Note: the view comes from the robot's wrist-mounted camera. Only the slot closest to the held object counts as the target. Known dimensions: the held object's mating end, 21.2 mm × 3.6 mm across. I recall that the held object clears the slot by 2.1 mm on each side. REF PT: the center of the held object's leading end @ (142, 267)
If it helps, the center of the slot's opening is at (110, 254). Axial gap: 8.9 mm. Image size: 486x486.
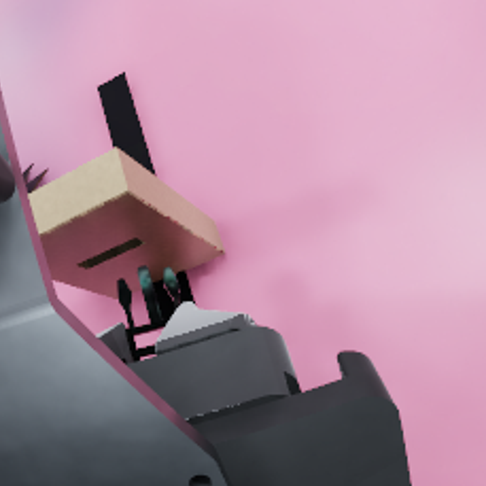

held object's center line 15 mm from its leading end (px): (152, 308)
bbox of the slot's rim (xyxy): [75, 237, 146, 269]
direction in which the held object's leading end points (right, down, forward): [-0.26, -0.88, 0.39]
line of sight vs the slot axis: 68°
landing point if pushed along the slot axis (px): (135, 244)
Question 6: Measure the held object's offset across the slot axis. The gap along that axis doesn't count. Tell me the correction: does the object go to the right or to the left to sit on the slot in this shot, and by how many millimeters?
To the left, 10 millimeters
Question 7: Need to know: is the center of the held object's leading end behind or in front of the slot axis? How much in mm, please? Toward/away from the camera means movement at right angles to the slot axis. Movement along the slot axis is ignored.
3 mm in front
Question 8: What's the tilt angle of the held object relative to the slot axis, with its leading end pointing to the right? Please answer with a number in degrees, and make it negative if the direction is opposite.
+1
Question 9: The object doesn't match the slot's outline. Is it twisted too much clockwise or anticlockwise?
clockwise
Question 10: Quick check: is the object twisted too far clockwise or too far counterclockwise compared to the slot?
clockwise
